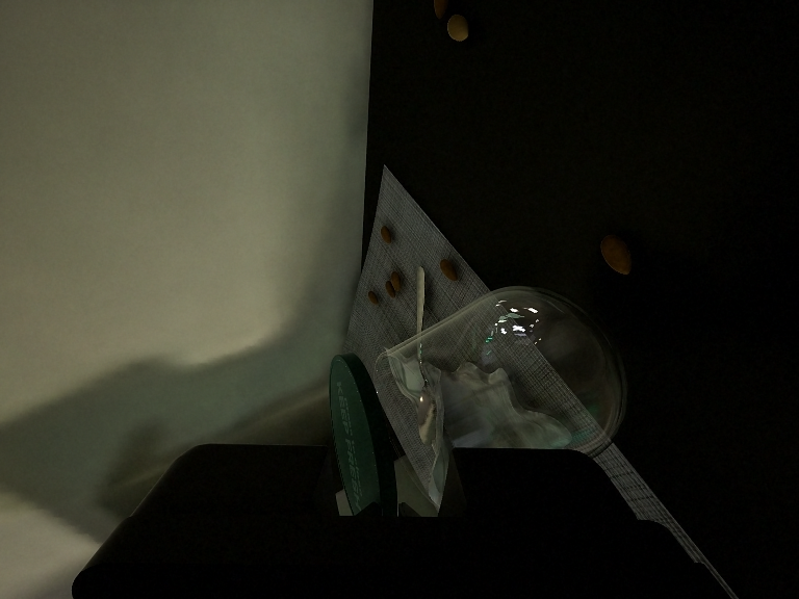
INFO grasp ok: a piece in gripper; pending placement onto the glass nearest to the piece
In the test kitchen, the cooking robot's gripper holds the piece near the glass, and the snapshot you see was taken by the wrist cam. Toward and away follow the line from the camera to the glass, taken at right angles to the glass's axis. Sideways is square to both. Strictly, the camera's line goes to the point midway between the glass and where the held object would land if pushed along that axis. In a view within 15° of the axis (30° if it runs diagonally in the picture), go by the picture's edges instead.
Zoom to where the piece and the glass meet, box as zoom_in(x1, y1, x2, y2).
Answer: zoom_in(270, 269, 600, 599)
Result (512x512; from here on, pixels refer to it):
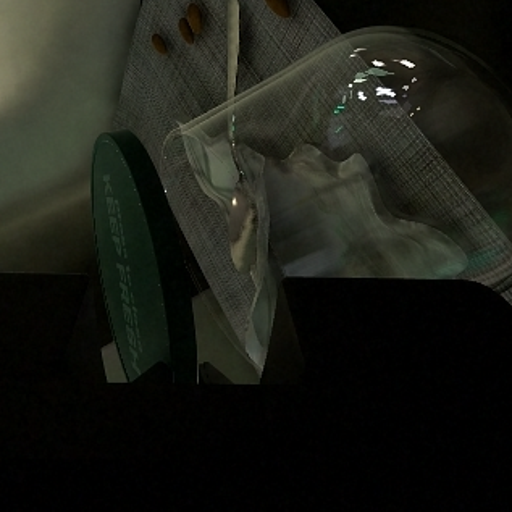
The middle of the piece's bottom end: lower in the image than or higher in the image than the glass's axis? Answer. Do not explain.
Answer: higher
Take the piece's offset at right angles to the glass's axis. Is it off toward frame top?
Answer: Yes
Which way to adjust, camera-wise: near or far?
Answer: Near.
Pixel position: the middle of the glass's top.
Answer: (217,249)
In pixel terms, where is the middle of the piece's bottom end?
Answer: (143,265)
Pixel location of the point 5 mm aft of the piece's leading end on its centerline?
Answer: (128,269)
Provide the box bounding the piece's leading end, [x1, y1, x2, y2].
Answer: [108, 128, 198, 423]
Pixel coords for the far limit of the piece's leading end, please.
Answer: (118,279)
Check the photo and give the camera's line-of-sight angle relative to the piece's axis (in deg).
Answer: 77
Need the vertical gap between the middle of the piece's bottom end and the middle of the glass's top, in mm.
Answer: 13.6
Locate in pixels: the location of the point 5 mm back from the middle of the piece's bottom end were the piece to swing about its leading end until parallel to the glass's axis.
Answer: (129,272)
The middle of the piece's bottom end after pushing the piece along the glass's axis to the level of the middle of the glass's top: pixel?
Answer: (180,246)
